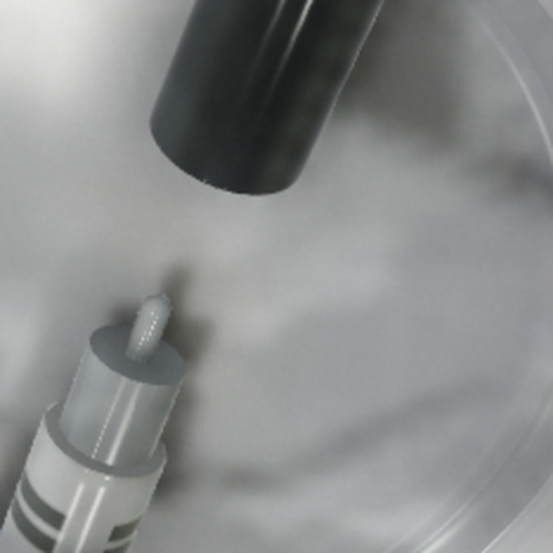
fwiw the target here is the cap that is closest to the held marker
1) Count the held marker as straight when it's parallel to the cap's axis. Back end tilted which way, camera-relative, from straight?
Toward the camera.

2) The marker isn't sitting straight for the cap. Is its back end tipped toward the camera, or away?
Toward

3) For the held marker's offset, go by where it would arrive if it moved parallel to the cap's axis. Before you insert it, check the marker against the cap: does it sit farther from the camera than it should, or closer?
Farther
